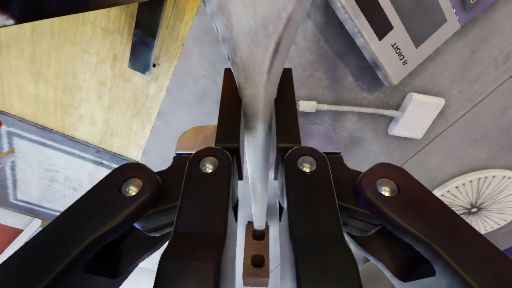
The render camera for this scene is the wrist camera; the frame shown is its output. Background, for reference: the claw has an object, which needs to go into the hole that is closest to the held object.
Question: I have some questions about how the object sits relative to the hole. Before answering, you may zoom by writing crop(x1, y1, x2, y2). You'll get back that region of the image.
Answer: crop(210, 170, 310, 270)
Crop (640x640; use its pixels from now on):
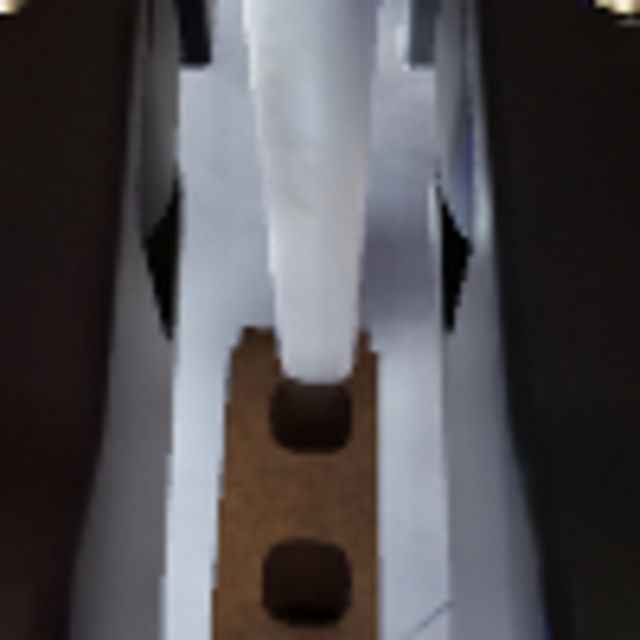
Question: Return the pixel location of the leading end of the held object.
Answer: (317, 353)
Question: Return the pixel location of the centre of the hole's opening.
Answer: (311, 415)
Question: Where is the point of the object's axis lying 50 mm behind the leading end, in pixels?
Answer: (315, 240)
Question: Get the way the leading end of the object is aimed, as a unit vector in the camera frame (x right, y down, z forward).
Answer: [0.02, 0.56, 0.83]
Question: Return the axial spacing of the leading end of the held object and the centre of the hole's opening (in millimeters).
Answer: 10.2 mm
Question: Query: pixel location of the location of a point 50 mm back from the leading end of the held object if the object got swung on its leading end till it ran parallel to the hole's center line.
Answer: (323, 183)
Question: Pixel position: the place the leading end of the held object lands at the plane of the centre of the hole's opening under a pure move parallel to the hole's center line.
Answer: (316, 381)
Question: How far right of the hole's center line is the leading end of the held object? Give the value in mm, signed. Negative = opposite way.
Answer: 0.6
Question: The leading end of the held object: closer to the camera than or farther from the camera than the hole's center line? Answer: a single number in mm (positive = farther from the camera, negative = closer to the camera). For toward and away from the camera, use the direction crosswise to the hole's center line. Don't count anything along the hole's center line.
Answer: 5.3
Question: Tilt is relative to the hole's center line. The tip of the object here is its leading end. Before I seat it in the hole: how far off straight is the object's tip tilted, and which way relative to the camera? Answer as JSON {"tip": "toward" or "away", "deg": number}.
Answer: {"tip": "away", "deg": 8.8}
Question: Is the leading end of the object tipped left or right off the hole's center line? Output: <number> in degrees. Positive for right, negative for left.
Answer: 0.9
